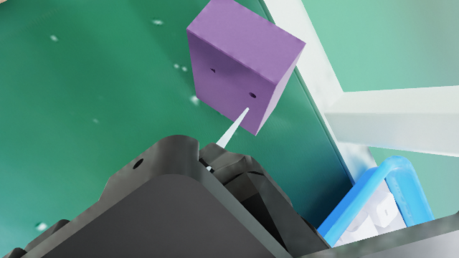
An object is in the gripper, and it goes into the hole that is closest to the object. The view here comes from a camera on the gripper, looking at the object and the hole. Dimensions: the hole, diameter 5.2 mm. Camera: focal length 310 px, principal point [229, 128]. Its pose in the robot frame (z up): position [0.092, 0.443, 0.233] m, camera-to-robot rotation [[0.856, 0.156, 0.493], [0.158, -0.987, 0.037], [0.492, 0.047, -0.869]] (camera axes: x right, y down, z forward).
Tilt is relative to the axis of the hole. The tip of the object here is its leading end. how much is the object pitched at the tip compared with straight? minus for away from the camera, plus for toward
-10.4°
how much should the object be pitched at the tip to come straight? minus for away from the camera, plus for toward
+10.4°
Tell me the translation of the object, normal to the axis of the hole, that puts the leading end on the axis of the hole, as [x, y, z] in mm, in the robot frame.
[-0.2, 0.1, -5.2]
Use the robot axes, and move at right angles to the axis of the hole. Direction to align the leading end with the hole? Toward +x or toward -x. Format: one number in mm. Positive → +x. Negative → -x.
0
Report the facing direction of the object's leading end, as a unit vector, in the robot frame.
[0.57, 0.81, -0.16]
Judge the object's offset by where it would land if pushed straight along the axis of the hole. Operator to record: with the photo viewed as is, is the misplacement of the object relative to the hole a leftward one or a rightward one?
Rightward
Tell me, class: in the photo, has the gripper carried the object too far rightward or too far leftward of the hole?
It has carried it too far rightward.
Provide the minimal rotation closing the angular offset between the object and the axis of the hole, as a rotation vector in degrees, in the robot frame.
[8, -4, 5]
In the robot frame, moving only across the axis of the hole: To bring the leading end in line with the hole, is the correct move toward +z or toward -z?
-z
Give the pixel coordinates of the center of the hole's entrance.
[252, 95]
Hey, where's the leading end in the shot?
[247, 108]
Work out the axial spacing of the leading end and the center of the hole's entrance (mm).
10
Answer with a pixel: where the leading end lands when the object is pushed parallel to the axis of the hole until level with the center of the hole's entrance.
[257, 94]
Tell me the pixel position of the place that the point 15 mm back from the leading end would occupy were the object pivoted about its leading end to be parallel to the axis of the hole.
[233, 129]
